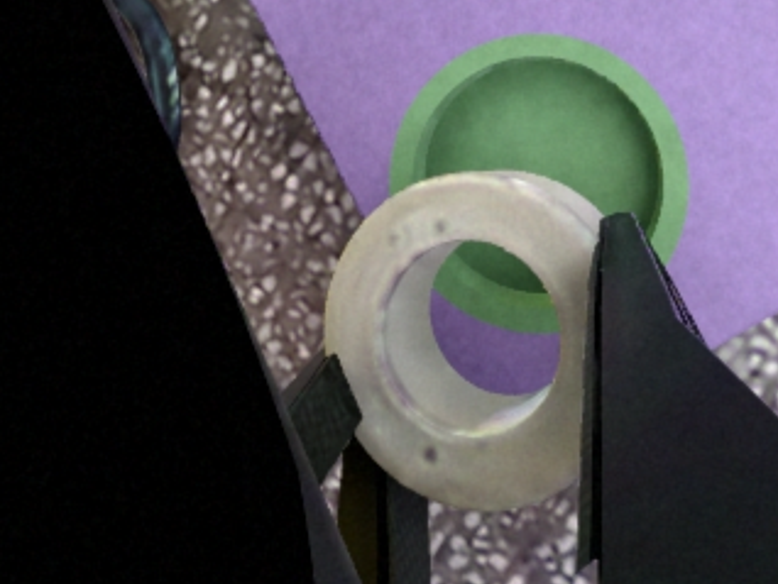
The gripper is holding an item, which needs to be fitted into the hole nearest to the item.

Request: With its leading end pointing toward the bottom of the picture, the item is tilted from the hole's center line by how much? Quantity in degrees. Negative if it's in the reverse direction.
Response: 3.6
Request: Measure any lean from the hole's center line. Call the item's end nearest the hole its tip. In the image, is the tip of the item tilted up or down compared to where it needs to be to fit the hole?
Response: down
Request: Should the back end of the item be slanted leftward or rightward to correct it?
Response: It should be slanted rightward.
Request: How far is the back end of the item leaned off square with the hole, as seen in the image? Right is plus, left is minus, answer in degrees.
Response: -9.3°
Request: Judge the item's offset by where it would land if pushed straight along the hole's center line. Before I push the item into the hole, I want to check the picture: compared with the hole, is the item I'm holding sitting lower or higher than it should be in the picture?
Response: lower
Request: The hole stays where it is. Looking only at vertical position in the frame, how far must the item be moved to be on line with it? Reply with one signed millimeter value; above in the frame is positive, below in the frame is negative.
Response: +18 mm
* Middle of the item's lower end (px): [505, 310]
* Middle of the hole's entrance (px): [535, 179]
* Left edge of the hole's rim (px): [412, 178]
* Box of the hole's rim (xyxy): [412, 56, 663, 308]
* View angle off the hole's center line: 7.1°
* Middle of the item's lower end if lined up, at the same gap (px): [525, 192]
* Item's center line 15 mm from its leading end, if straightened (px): [492, 340]
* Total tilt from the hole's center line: 10.0°
